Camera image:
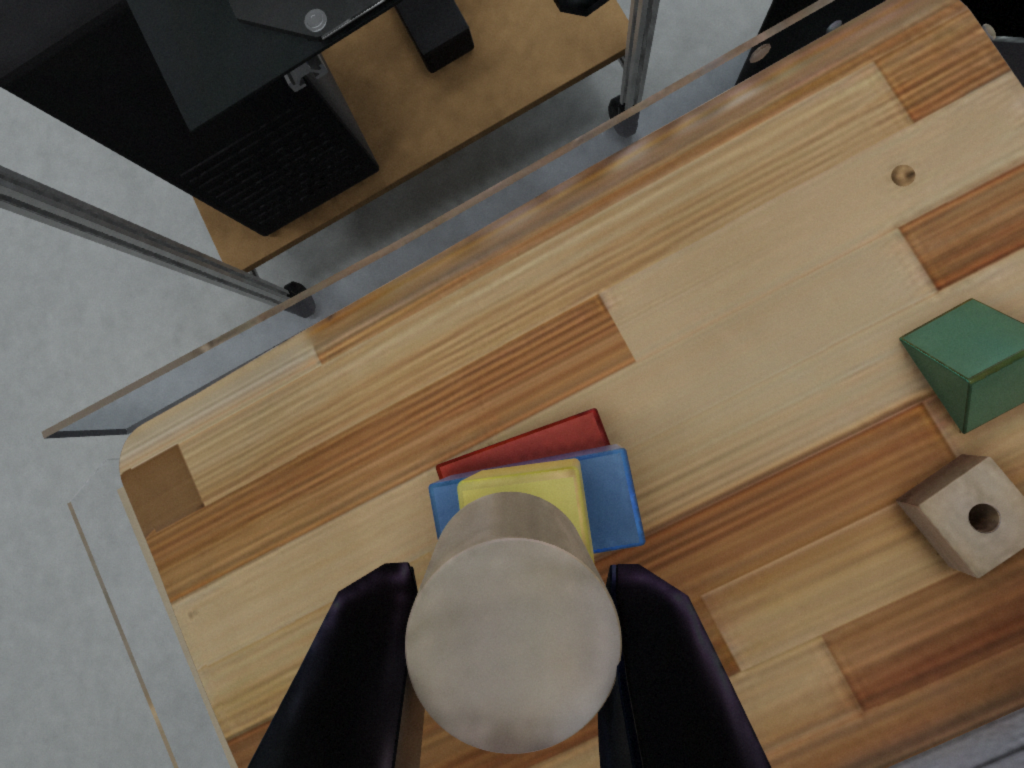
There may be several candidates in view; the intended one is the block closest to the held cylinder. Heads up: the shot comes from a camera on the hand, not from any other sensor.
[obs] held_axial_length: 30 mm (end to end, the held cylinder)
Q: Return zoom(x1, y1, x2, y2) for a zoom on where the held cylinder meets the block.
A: zoom(350, 370, 650, 670)
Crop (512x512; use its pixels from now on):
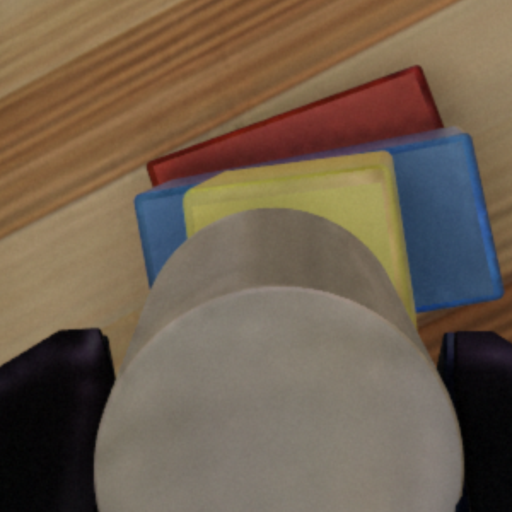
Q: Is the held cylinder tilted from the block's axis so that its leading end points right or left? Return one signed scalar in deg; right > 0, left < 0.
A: -8.7
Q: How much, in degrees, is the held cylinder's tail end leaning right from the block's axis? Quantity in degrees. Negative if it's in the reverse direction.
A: +8.7
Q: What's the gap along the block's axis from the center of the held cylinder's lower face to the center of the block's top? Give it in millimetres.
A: Unclear when looking along the axis: probably 17 to 32 mm. A side view would settle it.
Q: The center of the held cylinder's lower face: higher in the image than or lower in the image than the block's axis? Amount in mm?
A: 0.4 mm higher
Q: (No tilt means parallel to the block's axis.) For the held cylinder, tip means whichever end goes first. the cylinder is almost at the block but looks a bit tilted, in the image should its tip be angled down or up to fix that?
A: its tip should be angled down.
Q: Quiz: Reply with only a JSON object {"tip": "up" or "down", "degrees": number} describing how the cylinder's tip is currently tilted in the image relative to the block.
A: {"tip": "up", "degrees": 4.0}
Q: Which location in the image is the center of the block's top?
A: (297, 282)
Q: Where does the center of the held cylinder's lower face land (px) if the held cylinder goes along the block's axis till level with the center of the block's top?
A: (301, 279)
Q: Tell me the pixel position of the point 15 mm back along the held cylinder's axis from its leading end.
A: (275, 393)
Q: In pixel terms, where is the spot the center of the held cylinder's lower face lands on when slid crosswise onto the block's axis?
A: (267, 340)
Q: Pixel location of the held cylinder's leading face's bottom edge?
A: (272, 467)
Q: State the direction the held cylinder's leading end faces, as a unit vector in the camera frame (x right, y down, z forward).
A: [-0.02, -0.01, 1.00]
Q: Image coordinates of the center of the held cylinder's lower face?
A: (272, 337)
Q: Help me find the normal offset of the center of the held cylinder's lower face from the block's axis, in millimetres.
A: 0.7
